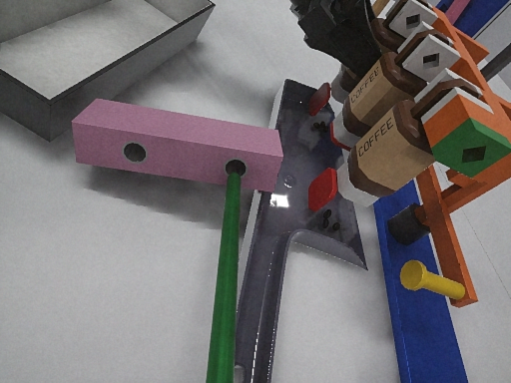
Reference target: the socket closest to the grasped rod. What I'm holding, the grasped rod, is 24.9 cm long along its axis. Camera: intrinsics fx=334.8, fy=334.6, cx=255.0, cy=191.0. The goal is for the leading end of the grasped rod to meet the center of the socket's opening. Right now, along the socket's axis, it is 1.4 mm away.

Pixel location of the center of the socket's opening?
(235, 168)
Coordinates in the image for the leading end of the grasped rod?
(234, 173)
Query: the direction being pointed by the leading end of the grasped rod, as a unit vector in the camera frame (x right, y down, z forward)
[-0.02, -0.55, 0.84]
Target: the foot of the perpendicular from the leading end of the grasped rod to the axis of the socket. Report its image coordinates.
(235, 169)
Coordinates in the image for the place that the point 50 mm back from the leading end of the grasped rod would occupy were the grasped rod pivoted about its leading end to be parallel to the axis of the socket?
(232, 221)
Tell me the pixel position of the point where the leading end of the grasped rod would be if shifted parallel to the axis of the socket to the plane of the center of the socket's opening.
(234, 172)
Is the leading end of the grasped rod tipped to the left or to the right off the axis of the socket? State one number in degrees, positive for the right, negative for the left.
1
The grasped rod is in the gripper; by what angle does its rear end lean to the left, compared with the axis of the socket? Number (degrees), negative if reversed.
1
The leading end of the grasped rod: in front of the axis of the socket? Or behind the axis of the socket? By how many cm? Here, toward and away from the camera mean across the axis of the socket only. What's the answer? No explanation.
Behind, 0.30 cm
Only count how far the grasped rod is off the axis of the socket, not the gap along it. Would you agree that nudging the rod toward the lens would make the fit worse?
No
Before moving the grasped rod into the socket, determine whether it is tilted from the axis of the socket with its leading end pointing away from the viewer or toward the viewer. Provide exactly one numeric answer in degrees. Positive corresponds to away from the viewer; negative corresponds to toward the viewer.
1
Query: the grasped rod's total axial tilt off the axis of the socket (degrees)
1 degree
